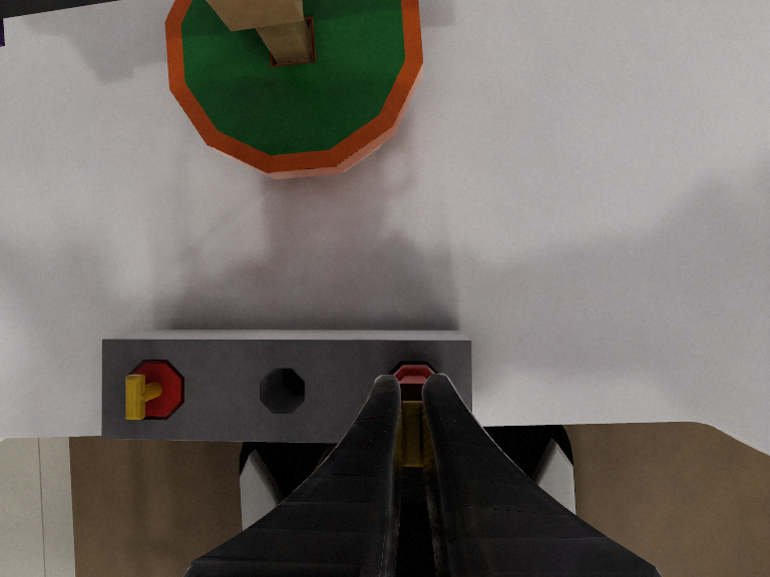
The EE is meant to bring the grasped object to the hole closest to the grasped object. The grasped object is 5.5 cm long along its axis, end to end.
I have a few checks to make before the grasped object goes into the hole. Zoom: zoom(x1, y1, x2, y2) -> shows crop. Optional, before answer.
zoom(360, 330, 500, 470)
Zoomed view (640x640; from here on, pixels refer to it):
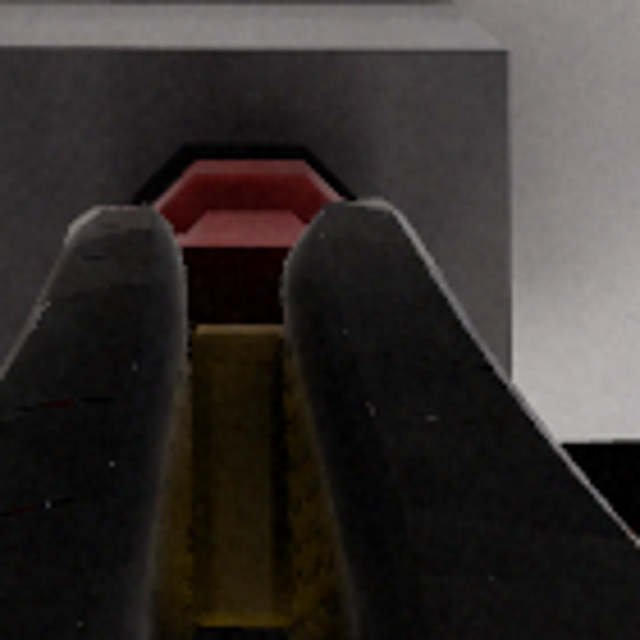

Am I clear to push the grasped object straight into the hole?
Yes. It's lined up and straight, so guide it straight in.
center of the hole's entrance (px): (244, 286)
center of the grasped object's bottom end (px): (251, 287)
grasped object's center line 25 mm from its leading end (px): (248, 359)
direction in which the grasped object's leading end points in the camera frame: [0.07, 0.04, 1.00]

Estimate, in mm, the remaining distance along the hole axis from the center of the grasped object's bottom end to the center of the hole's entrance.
Can't tell exactly when looking along the axis: about 0 to 7 mm. A look from the side would help.
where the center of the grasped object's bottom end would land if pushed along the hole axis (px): (251, 279)
